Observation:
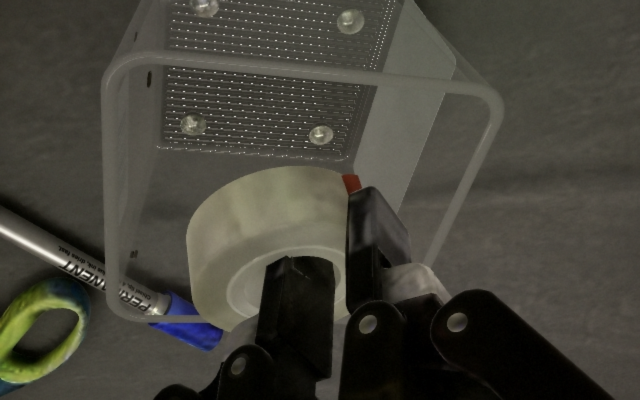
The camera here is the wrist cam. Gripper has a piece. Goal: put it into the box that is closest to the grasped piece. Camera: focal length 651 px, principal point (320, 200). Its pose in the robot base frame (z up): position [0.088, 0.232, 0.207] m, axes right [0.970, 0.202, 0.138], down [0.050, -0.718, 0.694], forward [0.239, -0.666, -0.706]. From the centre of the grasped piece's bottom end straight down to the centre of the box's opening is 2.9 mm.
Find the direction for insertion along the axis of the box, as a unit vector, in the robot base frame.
[0.00, 0.00, -1.00]

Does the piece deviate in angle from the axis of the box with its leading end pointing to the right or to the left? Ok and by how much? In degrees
left, 3 degrees

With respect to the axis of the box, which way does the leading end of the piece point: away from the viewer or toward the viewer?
toward

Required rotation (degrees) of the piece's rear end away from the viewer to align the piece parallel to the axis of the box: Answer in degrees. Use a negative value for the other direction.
-6

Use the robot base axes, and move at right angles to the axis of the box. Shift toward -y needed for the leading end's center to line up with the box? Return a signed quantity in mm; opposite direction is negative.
-0.4

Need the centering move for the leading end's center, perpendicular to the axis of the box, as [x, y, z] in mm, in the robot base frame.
[1.8, 0.4, 0.0]

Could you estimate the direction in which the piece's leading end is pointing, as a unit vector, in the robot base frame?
[-0.08, 0.08, -0.99]

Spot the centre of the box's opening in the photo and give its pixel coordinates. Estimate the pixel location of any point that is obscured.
(289, 219)

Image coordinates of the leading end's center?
(283, 227)

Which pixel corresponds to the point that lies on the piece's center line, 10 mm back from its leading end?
(290, 256)

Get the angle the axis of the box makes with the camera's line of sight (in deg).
46 degrees

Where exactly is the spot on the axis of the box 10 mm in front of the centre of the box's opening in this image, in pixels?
(293, 245)

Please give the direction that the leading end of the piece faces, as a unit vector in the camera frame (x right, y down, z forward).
[-0.20, -0.75, 0.63]

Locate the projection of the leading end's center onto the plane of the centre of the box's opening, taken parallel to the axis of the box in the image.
(282, 220)

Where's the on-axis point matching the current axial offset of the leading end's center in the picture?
(290, 226)

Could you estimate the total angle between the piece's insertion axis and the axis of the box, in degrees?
7 degrees
